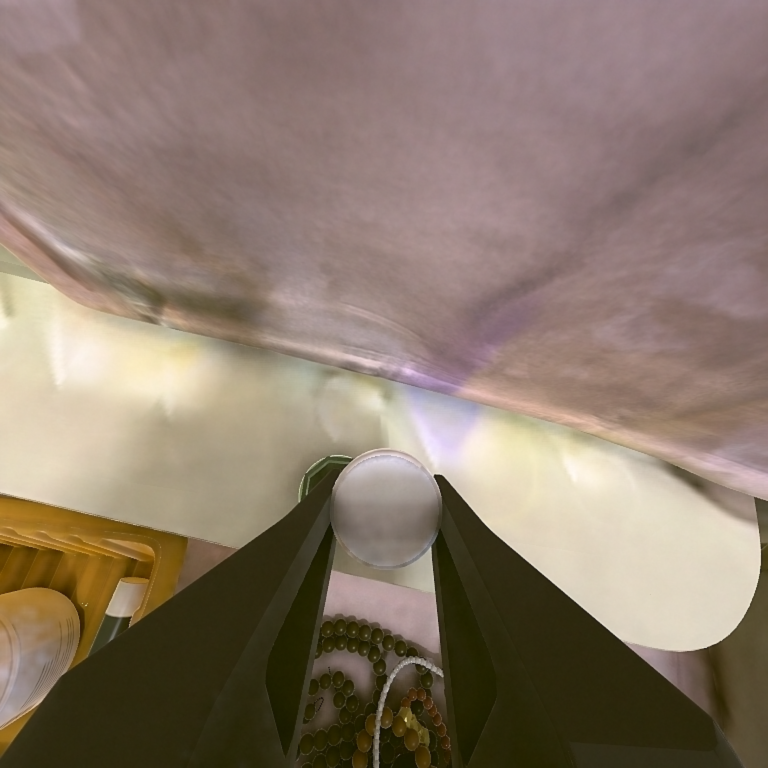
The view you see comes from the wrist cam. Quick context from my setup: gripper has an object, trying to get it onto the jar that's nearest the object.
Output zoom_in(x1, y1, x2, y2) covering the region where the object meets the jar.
zoom_in(270, 370, 540, 640)
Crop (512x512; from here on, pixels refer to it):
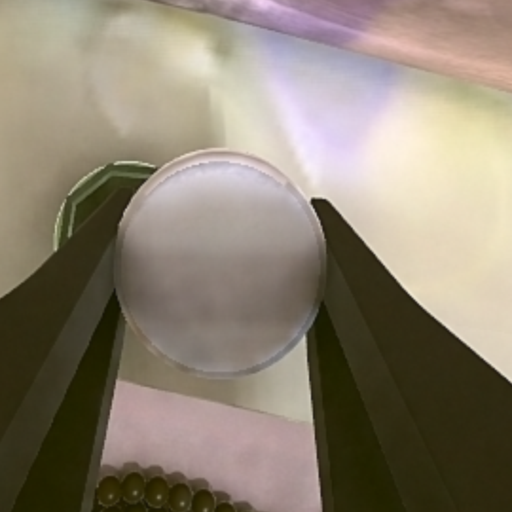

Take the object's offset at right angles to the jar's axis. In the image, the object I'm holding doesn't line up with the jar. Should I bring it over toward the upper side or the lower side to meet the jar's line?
upper

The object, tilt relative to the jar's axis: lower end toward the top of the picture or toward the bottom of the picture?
Up

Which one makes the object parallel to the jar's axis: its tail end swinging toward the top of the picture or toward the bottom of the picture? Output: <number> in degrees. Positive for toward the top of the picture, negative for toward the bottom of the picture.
12
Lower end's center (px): (219, 250)
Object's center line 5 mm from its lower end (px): (219, 256)
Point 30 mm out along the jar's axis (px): (125, 215)
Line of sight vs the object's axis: 10°
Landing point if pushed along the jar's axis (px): (205, 255)
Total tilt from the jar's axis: 14°
